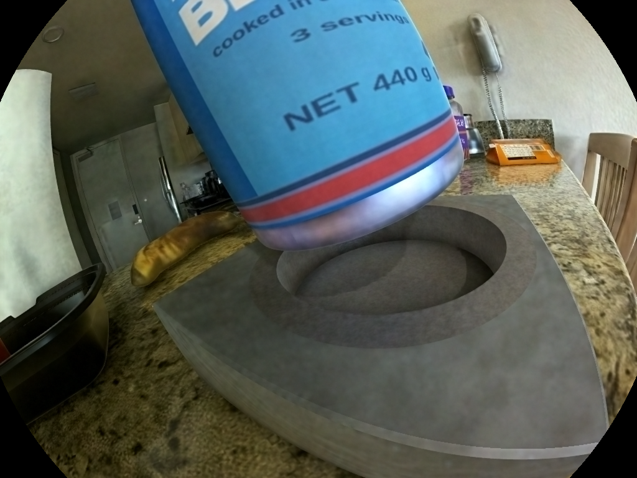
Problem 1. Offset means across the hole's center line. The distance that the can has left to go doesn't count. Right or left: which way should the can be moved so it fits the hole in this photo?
right

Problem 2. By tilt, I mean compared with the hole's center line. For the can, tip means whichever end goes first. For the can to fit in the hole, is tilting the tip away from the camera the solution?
No

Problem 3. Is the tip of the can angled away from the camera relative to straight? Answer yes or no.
yes

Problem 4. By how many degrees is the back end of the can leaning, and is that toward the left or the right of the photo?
12°, toward the left.

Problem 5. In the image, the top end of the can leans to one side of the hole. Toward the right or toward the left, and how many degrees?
Toward the left, 12°

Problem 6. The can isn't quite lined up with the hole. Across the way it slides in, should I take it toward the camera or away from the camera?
toward

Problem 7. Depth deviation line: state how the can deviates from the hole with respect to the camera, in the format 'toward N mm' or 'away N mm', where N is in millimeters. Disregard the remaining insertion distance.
away 7.1 mm
